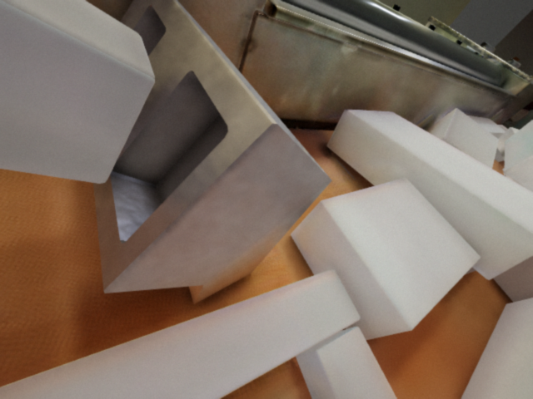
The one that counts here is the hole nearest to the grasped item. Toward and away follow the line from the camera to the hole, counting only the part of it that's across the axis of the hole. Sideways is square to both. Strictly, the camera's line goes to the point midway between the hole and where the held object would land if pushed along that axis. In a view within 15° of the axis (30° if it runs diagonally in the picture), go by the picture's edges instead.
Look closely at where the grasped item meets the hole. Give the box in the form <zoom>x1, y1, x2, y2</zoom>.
<zoom>0, 10, 330, 340</zoom>
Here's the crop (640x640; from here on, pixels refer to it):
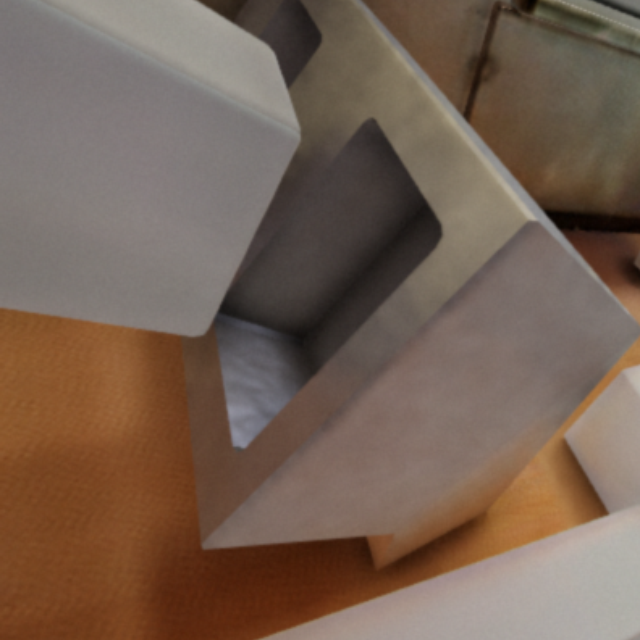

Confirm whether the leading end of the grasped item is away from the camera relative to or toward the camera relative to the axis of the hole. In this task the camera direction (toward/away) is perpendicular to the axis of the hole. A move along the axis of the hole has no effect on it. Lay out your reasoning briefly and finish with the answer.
Leading end at [240, 200], hole at [304, 281]
Gap along the axis ≈ 6.0 mm
Pushed straight in, it lands at [273, 217]
Its miss has a component of 55.0 px away from the camera
Scale that way ≈ 2.73 px/mm
Offset = 55.0 / 2.73 = 20.1 mm
Answer: away

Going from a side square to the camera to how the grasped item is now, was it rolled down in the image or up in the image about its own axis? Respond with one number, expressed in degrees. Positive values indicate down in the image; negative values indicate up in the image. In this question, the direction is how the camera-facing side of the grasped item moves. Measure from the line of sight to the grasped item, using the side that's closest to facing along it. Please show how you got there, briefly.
Across its leading end, its midline runs from [201, 288] to [291, 87]
Square to the camera, that would run from [210, 317] to [273, 74]
So it's rolled about 30° down in the image
Answer: +30

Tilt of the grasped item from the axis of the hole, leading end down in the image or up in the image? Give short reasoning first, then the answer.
Leading end at [240, 200]
20 mm back along its center line: [86, 144]
If it were straight, that would be at [95, 123]
The difference has a component of 21.8 px down in the image
At about 6.98 px/mm, that's 21.8 / 6.98 = 3.1 mm
Its back end leans asin(3.1 / 20) = 9° that way, so its leading end points up in the image
Answer: up

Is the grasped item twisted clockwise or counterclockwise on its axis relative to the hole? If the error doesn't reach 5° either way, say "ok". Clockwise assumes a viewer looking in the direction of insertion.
ok

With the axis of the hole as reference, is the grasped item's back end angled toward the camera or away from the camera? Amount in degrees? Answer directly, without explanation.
6° away
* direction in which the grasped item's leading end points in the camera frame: [0.66, 0.13, 0.74]
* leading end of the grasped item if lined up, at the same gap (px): [268, 265]
